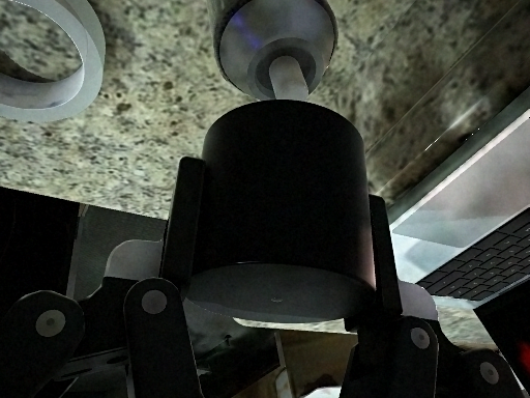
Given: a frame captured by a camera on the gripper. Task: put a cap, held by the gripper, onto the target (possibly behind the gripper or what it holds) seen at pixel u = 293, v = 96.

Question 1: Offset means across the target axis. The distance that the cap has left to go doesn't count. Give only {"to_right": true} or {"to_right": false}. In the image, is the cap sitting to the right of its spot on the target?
{"to_right": false}
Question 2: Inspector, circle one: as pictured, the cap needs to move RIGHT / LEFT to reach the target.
Right
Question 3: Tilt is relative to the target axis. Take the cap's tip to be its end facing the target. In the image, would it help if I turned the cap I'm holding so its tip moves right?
No
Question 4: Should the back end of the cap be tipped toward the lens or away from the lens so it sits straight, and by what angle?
Toward the lens, 4°
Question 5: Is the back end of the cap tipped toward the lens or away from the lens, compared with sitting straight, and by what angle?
Away from the lens, 4°
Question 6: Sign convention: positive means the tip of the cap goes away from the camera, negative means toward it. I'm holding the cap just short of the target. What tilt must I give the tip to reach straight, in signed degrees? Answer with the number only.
4
